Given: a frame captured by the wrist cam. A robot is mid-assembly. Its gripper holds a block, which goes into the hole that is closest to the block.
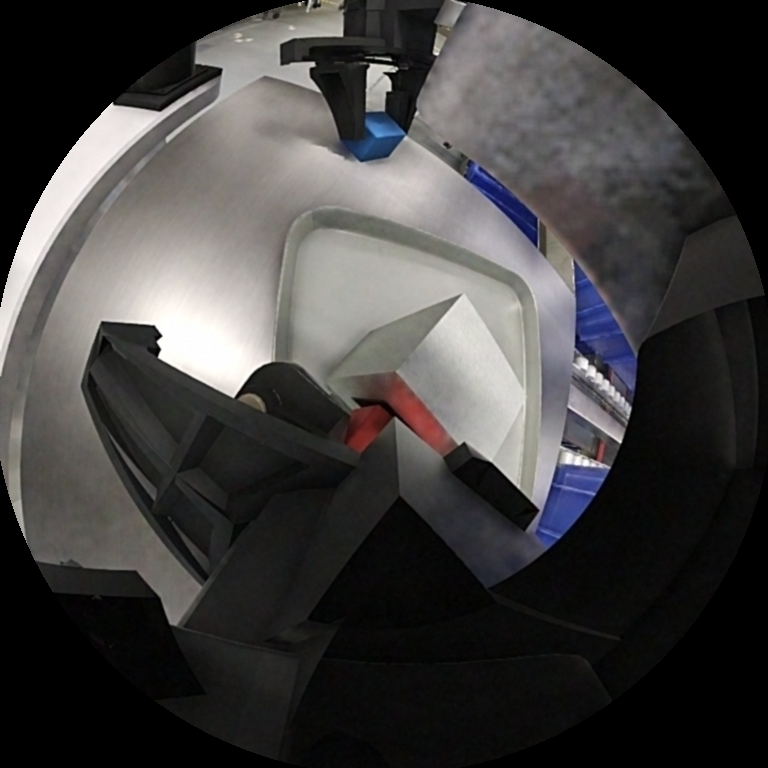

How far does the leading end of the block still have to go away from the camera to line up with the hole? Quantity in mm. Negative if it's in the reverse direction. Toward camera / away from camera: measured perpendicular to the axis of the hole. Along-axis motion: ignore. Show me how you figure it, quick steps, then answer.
Leading end at (391, 429), hole at (391, 425)
Gap along the axis ≈ 2.6 mm
Pushed straight in, it lands at (394, 425)
Its miss has a component of 1.8 px closer to the camera
Scale that way ≈ 0.48 px/mm
Offset = 1.8 / 0.48 = 3.8 mm
Answer: +3.8
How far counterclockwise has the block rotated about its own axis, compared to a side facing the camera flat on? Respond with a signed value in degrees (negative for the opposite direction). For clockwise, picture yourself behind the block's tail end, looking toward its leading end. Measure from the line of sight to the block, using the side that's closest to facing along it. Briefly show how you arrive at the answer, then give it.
Across its leading end, its midline runs from (365, 405) to (415, 451)
Square to the camera, that would run from (363, 407) to (420, 451)
So it's rolled about 19° clockwise
Answer: -19
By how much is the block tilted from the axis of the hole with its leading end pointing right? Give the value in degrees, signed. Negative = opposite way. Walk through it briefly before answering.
Leading end at (391, 429)
10 mm back along its center line: (379, 445)
If it were straight, that would be at (378, 444)
The difference has a component of 0.5 px right
At about 2.05 px/mm, that's 0.5 / 2.05 = 0.2 mm
Its tail end leans asin(0.2 / 10) = 1° that way, so its leading end points left
Answer: -1
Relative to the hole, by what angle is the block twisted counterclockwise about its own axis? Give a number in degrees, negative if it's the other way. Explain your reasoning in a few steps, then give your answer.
Across its leading end, its midline runs from (365, 405) to (415, 451)
Matched to the hole, that would run from (367, 405) to (412, 450)
So it's rolled about 9° counterclockwise
Answer: +9
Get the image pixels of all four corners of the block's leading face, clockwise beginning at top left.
(354, 407), (378, 403), (435, 454), (400, 448)
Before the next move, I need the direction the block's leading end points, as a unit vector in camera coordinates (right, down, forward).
[0.60, -0.72, 0.34]
